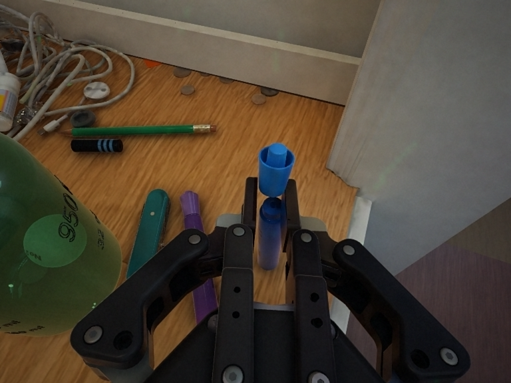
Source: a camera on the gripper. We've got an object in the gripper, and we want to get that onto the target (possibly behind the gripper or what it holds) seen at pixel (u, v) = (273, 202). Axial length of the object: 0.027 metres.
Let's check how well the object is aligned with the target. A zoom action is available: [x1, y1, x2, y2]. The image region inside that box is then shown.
[220, 130, 320, 230]
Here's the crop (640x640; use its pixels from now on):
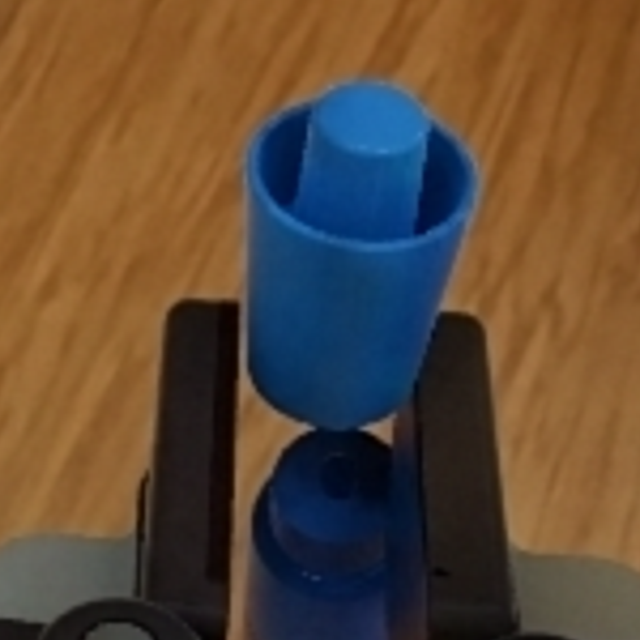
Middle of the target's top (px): [340, 464]
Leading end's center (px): [330, 367]
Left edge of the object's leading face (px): [245, 357]
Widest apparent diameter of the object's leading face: 171 px
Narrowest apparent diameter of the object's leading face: 123 px
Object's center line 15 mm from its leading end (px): [351, 237]
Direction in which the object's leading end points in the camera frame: [-0.07, 0.67, 0.73]
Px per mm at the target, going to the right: 11.1
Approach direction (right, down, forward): [0.00, 0.52, 0.85]
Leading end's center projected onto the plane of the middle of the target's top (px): [324, 444]

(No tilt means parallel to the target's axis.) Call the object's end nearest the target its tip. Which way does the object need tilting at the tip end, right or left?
Right

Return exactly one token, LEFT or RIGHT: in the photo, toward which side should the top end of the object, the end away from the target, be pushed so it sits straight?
LEFT

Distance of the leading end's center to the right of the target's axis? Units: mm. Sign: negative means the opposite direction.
-1.6

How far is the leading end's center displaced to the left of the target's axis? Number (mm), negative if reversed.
1.6

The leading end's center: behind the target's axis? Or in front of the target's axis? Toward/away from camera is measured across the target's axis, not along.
Behind

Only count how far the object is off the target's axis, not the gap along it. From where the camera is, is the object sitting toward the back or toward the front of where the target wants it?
back

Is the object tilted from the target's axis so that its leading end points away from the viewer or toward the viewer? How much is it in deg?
11 deg toward

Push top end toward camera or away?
toward
